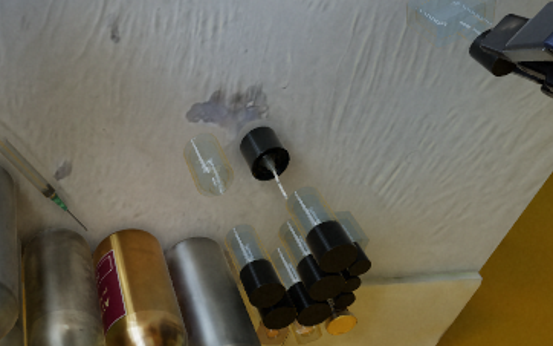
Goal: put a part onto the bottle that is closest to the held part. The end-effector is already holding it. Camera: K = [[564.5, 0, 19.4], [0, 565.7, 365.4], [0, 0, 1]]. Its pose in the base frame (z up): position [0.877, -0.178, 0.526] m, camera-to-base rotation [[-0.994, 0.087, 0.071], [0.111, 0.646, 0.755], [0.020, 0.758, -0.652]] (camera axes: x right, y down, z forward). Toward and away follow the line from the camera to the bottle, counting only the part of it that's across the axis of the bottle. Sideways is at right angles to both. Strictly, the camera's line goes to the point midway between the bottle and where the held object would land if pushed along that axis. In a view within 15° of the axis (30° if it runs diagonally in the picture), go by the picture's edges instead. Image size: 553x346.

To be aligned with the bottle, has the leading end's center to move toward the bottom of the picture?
no

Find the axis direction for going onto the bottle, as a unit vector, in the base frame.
[0.00, 0.00, -1.00]

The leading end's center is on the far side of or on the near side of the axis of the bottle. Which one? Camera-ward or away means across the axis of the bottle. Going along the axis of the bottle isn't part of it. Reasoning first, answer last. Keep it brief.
Leading end at (485, 43), bottle at (475, 31)
Gap along the axis ≈ 19.5 mm
Pushed straight on, it lands at (469, 32)
Its miss has a component of 3.4 px to the near side
Scale that way ≈ 1.14 px/mm
Offset = 3.4 / 1.14 = 3.0 mm
Answer: near side

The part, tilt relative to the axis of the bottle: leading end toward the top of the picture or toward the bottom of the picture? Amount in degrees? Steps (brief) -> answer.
Leading end at (485, 43)
20 mm back along its center line: (502, 56)
If it were straight, that would be at (502, 55)
The difference has a component of 0.9 px toward the bottom of the picture
At about 2.15 px/mm, that's 0.9 / 2.15 = 0.4 mm
Its back end leans asin(0.4 / 20) = 1° that way, so its leading end points toward the top of the picture
Answer: up, 1°

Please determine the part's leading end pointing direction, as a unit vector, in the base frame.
[0.01, -0.03, -1.00]

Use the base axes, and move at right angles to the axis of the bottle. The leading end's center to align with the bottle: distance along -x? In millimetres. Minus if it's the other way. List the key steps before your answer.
Move toward the bottom of the picture ≈ -2.3 mm, along [0.51, 0.86, 0.00]
Move to the far side ≈ 3.0 mm, along [-0.86, 0.51, 0.00]
x: -2.3 × 0.51 + 3.0 × -0.86 = -3.8 mm
Answer: +3.8

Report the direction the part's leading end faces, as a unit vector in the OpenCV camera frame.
[-0.04, -0.78, 0.63]

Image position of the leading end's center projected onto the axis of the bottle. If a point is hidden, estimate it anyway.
(491, 42)
